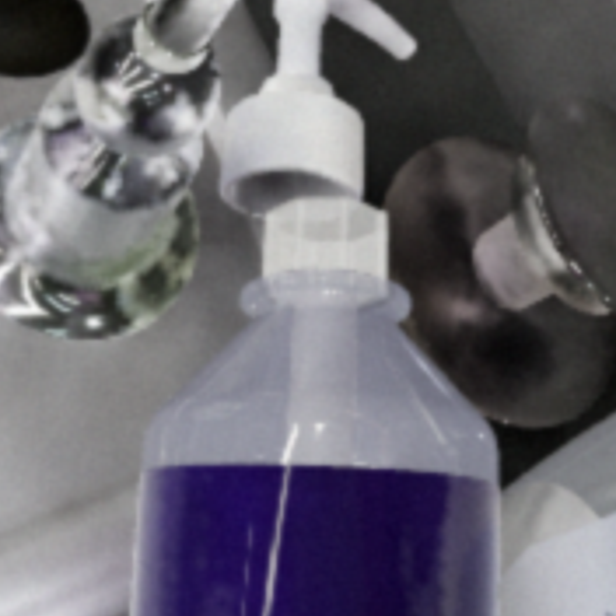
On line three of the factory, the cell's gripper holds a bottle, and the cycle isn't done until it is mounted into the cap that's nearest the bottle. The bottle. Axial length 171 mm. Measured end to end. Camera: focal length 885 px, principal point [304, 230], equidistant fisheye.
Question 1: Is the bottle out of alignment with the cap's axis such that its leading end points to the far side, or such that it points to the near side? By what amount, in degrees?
1° to the far side

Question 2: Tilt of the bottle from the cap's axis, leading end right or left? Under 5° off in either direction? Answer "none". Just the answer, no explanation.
none

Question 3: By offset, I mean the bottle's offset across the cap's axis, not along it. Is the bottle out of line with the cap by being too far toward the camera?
Yes

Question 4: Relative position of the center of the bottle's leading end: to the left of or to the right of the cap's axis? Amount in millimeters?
6.1 mm right

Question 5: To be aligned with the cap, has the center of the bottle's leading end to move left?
yes
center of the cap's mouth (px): [290, 196]
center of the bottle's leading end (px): [328, 222]
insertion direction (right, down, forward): [0.05, -0.93, 0.37]
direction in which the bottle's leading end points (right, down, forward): [0.04, -0.92, 0.39]
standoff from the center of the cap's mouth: 11.5 mm
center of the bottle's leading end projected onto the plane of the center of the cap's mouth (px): [331, 152]
